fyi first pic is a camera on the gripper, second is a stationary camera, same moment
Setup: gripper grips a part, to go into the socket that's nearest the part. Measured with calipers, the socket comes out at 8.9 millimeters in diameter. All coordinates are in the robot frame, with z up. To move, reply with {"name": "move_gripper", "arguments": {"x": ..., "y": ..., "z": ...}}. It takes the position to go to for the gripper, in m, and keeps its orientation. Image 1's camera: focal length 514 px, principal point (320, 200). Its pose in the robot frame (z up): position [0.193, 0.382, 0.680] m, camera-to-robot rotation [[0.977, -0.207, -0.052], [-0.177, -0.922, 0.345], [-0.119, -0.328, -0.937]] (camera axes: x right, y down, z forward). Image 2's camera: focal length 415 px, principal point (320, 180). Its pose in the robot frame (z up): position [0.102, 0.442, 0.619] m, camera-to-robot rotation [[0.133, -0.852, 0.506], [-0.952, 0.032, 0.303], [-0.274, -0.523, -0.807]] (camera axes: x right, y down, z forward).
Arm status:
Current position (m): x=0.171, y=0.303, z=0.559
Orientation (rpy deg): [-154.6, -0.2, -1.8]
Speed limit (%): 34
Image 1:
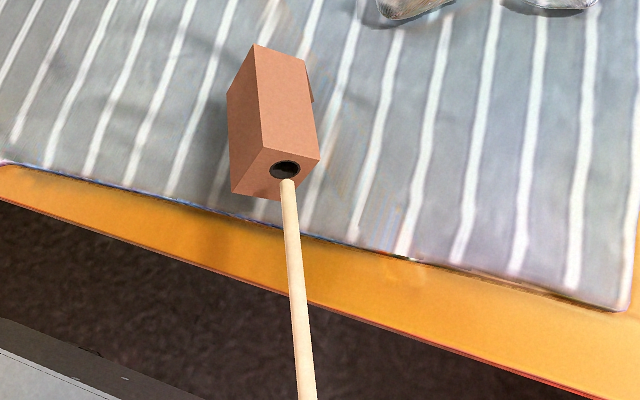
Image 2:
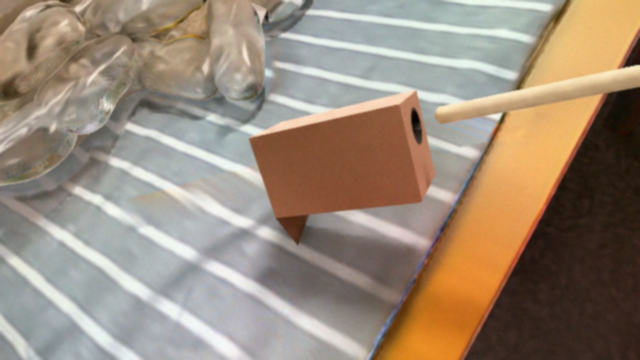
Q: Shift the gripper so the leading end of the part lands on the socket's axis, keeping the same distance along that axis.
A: {"name": "move_gripper", "arguments": {"x": 0.171, "y": 0.303, "z": 0.557}}

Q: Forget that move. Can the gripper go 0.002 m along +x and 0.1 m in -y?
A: {"name": "move_gripper", "arguments": {"x": 0.173, "y": 0.203, "z": 0.559}}
